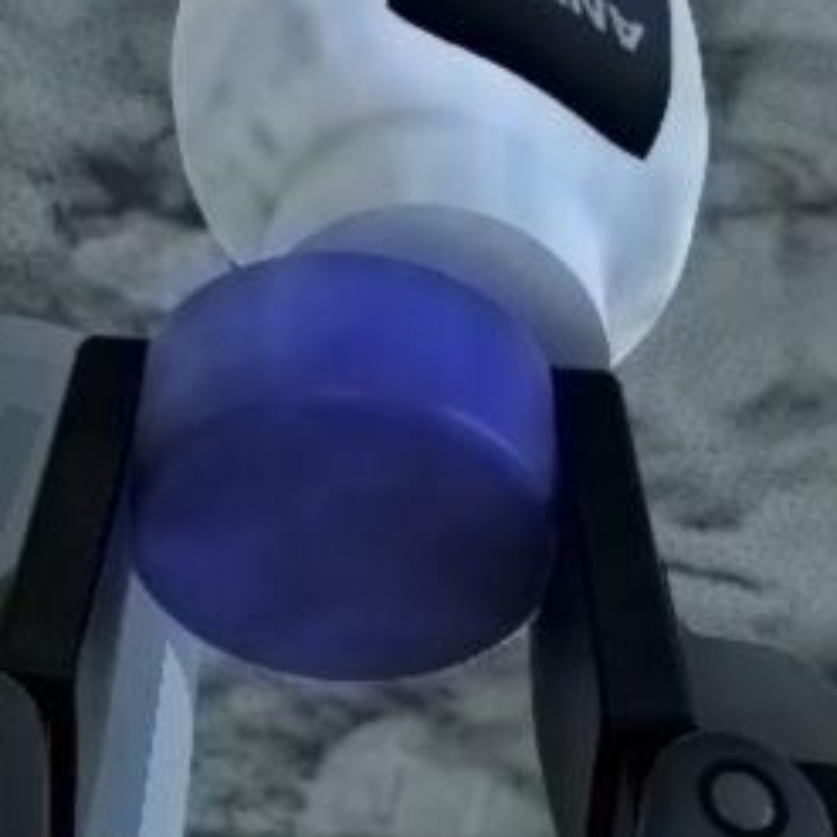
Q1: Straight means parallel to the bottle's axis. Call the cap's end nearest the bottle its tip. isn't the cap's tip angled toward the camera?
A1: yes
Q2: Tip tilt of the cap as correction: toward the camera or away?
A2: As correction, the tip should be tilted 10° away from the camera.
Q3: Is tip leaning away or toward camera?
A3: toward
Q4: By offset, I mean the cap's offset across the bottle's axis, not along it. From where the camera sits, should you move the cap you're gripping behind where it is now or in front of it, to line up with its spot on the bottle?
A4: In front
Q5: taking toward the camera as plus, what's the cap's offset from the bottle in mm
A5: -1.8 mm
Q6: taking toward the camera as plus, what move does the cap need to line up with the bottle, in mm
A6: +1.8 mm
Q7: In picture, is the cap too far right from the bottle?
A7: No
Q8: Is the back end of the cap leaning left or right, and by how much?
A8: Right, 3°
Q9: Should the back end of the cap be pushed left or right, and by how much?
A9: Left, 3°
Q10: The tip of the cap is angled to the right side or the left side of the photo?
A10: It is angled to the left side.
